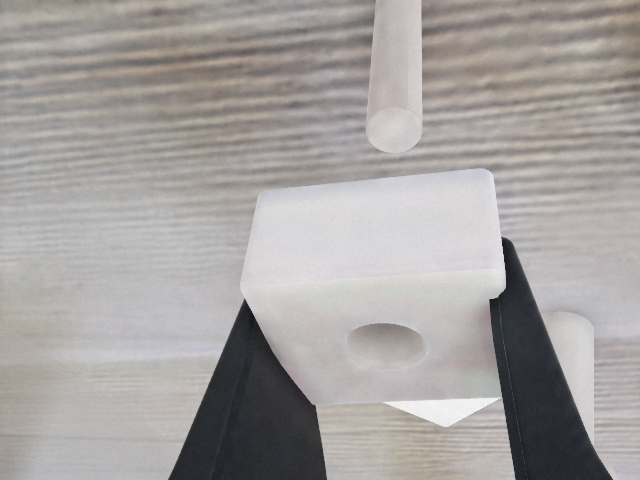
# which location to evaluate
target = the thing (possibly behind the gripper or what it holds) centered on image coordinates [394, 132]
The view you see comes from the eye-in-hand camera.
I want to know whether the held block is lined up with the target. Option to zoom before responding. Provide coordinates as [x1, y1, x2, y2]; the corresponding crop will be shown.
[180, 20, 530, 370]
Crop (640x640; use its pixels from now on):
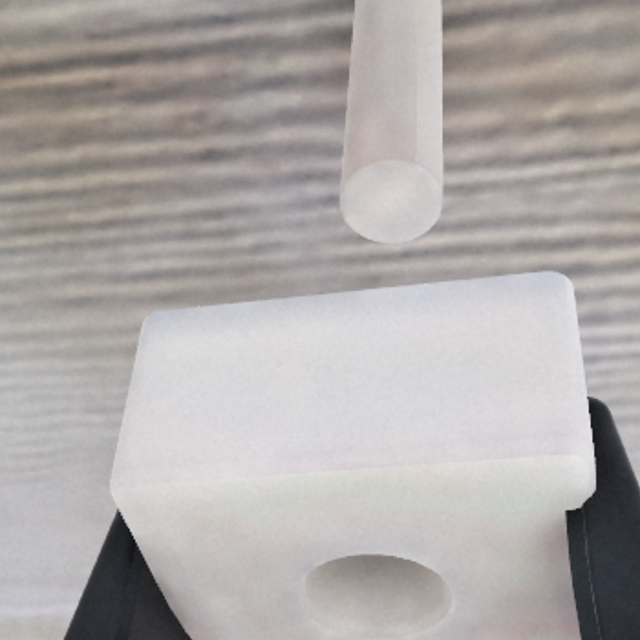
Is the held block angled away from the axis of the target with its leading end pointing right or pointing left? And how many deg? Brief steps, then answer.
Leading end at (379, 424)
10 mm back along its center line: (377, 531)
If it were straight, that would be at (375, 530)
The difference has a component of 1.6 px right
At about 14.2 px/mm, that's 1.6 / 14.2 = 0.1 mm
Its rear end leans asin(0.1 / 10) = 1° that way, so its leading end points left
Answer: left, 1 degree
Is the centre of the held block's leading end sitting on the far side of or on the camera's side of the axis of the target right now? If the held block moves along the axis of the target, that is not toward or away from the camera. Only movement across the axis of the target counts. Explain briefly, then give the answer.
Leading end at (379, 424), target at (391, 205)
Gap along the axis ≈ 19.8 mm
Pushed straight on, it lands at (386, 254)
Its miss has a component of 48.6 px away from the camera
Scale that way ≈ 9.13 px/mm
Offset = 48.6 / 9.13 = 5.3 mm
Answer: far side
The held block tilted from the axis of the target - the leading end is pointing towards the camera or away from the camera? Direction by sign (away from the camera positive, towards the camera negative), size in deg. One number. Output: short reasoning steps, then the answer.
Leading end at (379, 424)
10 mm back along its center line: (377, 531)
If it were straight, that would be at (375, 530)
The difference has a component of 1.2 px away from the camera
At about 8.48 px/mm, that's 1.2 / 8.48 = 0.1 mm
Its rear end leans asin(0.1 / 10) = 1° that way, so its leading end points towards the camera
Answer: -1
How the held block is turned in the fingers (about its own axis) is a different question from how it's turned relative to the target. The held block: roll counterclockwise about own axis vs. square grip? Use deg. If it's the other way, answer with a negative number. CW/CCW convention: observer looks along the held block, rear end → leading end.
-9
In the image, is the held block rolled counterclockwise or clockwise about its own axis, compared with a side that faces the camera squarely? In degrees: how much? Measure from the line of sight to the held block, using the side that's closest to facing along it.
counterclockwise, 10 degrees
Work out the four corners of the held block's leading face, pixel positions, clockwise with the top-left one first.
(137, 311), (574, 262), (589, 522), (234, 545)
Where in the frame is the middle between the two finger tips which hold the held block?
(391, 489)
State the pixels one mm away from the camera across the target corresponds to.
9.5
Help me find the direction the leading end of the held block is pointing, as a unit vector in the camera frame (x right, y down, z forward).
[0.08, -0.75, 0.66]
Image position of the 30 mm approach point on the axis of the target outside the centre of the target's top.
(381, 485)
